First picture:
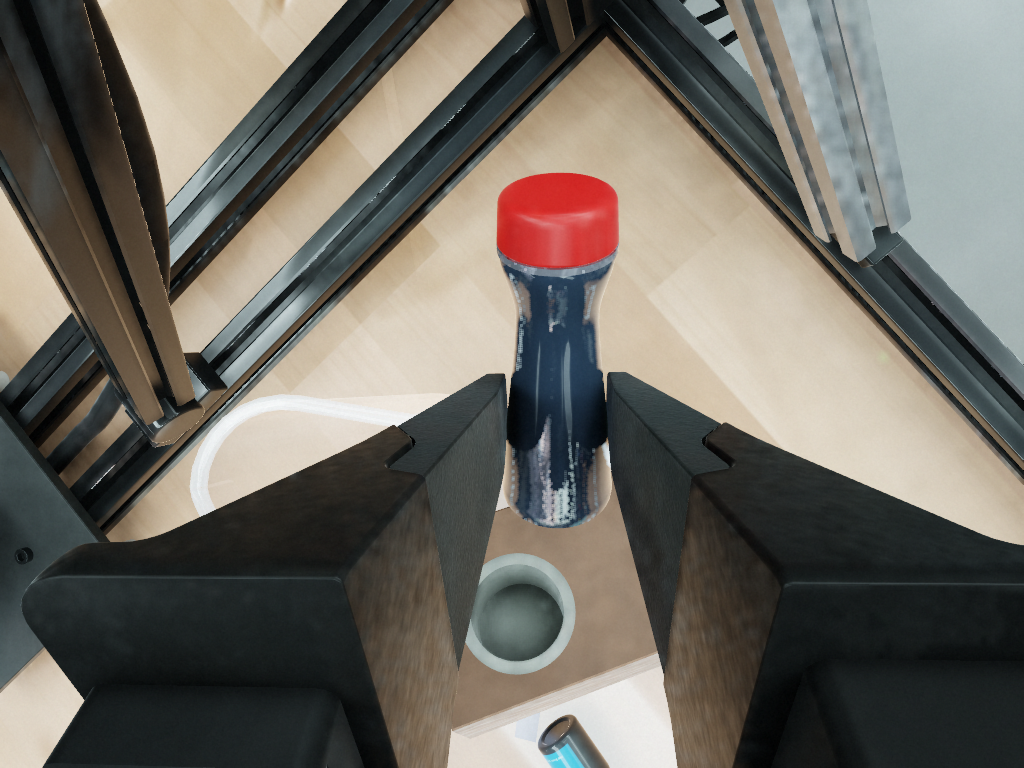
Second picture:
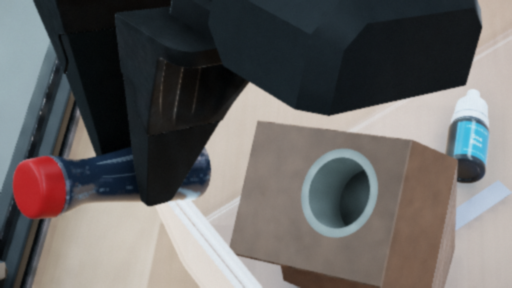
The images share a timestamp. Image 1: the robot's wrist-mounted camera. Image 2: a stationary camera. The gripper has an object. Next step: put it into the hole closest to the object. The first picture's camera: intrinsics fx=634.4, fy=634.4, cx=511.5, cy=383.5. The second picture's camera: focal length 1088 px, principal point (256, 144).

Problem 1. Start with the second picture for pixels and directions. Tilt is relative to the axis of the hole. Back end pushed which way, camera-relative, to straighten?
Toward the camera.
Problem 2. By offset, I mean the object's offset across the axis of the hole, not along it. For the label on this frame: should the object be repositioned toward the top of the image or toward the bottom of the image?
Top
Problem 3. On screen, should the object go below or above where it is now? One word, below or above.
above
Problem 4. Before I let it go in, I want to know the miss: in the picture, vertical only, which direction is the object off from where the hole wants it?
Down
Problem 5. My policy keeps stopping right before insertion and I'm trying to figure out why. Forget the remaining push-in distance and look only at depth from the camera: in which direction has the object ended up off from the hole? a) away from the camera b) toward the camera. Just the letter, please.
a
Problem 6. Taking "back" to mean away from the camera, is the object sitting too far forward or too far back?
too far back
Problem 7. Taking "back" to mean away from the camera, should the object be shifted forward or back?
forward
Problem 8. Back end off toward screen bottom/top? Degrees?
Toward screen bottom, 19.4°
